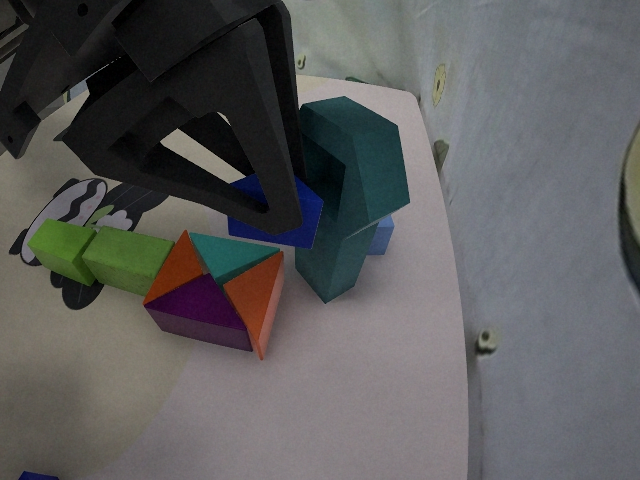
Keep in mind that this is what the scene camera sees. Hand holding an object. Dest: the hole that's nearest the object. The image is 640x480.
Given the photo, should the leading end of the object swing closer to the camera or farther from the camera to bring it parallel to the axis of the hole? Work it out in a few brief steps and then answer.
If it were straight, the object would be seen about 65° from end-on
It's seen about 59° from end-on
Its tail end leans 65 - 59 = 6° closer to the camera, so its leading end points farther from the camera
Answer: closer
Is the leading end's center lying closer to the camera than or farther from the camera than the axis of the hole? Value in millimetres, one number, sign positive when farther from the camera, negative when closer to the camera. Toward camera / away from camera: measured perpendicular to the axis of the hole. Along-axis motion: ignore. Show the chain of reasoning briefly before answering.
Leading end at [297, 206], hole at [319, 177]
Gap along the axis ≈ 10.4 mm
Pushed straight in, it lands at [317, 198]
Its miss has a component of 9.4 px farther from the camera
Scale that way ≈ 1.17 px/mm
Offset = 9.4 / 1.17 = 8.0 mm
Answer: +8.0
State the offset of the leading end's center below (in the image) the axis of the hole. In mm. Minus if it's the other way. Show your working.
Leading end at [297, 206], hole at [319, 177]
Gap along the axis ≈ 10.4 mm
Pushed straight in, it lands at [317, 198]
Its miss has a component of 18.4 px down in the image
Scale that way ≈ 2.33 px/mm
Offset = 18.4 / 2.33 = 7.9 mm
Answer: +7.9
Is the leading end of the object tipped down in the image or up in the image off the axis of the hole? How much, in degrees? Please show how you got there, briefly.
Leading end at [297, 206]
20 mm back along its center line: [258, 224]
If it were straight, that would be at [255, 224]
The difference has a component of 1.2 px down in the image
At about 2.52 px/mm, that's 1.2 / 2.52 = 0.5 mm
Its tail end leans asin(0.5 / 20) = 1° that way, so its leading end points up in the image
Answer: 1° up
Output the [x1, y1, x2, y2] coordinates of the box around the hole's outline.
[299, 132, 346, 223]
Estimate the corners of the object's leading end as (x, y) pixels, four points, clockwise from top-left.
[281, 162], [325, 201], [312, 248], [276, 211]
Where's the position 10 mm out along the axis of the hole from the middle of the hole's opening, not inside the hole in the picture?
[299, 185]
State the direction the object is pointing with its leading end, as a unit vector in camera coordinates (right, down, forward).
[0.74, -0.41, 0.53]
